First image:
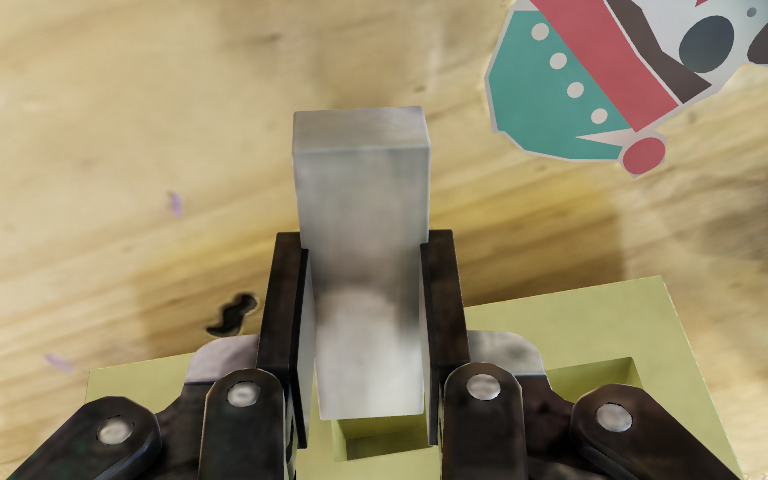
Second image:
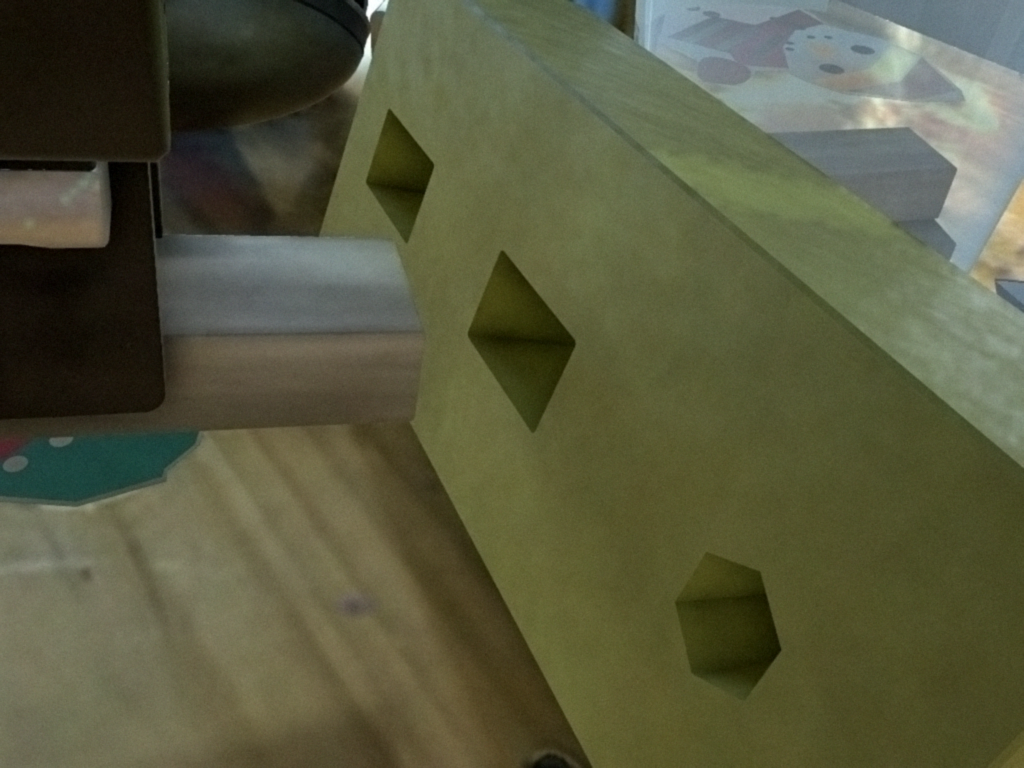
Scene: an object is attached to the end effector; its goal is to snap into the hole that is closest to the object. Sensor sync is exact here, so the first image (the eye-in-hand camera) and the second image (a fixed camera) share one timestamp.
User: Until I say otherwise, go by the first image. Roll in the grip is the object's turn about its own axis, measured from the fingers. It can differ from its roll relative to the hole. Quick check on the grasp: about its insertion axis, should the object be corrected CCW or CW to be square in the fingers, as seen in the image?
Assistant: CW

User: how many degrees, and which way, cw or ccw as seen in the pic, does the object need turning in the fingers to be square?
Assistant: 3° cw

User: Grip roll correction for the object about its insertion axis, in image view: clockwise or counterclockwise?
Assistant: clockwise

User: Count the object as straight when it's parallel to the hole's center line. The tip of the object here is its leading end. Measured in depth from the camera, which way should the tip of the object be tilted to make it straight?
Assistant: Away from the camera

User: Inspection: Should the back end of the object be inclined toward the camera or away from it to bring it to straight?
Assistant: The back end should be inclined 11° toward the camera.

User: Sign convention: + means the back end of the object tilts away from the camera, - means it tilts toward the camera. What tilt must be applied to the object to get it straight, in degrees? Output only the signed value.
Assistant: -11

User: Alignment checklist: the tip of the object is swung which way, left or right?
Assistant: left

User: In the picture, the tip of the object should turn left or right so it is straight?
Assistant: right

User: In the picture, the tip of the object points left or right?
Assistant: left
